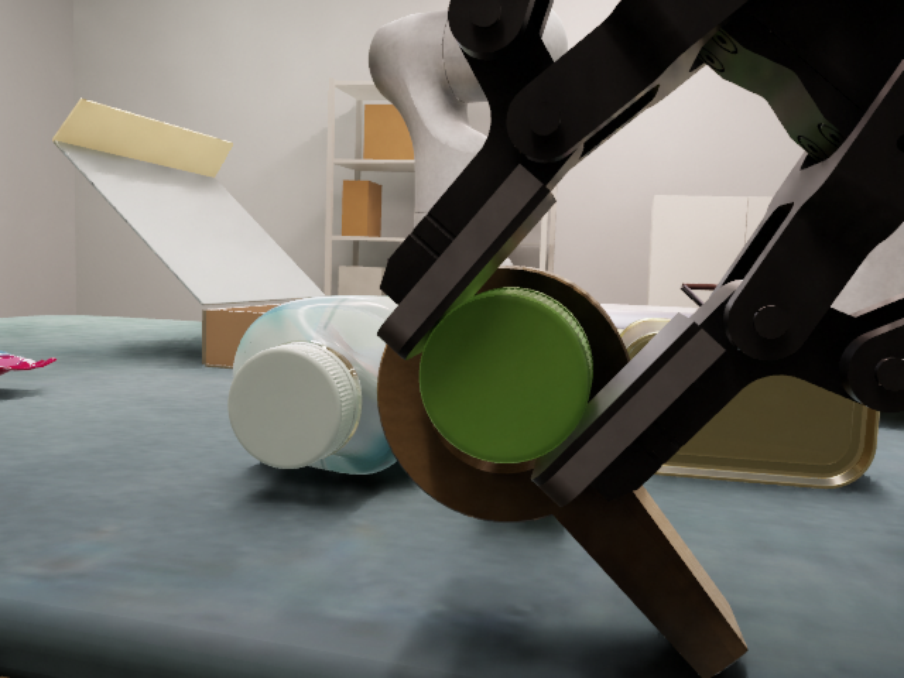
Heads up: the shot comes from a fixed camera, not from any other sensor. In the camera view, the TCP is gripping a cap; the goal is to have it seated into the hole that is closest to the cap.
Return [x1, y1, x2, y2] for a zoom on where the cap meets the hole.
[350, 180, 700, 530]
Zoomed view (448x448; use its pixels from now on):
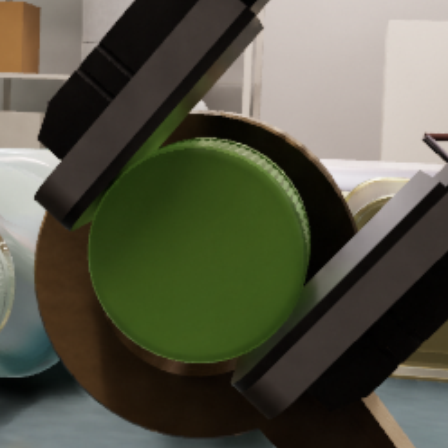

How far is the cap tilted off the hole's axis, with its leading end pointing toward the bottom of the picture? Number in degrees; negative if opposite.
-1

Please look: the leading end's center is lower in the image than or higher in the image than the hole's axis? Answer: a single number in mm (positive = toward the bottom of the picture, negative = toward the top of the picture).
-7

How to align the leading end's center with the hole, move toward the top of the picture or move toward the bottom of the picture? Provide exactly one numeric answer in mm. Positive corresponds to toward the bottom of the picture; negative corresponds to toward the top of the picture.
+7
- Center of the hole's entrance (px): (194, 277)
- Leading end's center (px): (206, 240)
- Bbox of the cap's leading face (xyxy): [105, 137, 310, 340]
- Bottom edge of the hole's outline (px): (193, 376)
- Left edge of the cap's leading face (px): (105, 238)
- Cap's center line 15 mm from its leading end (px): (195, 255)
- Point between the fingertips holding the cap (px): (190, 262)
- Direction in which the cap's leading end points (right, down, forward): [0.17, -0.10, 0.98]
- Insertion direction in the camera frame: [0.17, -0.09, 0.98]

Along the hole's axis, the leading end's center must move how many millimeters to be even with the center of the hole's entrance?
Hard to tell from nearly end-on: probably 0 to 17 mm. A side view would help.
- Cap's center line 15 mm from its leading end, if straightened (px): (195, 254)
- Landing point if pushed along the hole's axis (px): (209, 235)
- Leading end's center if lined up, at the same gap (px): (190, 283)
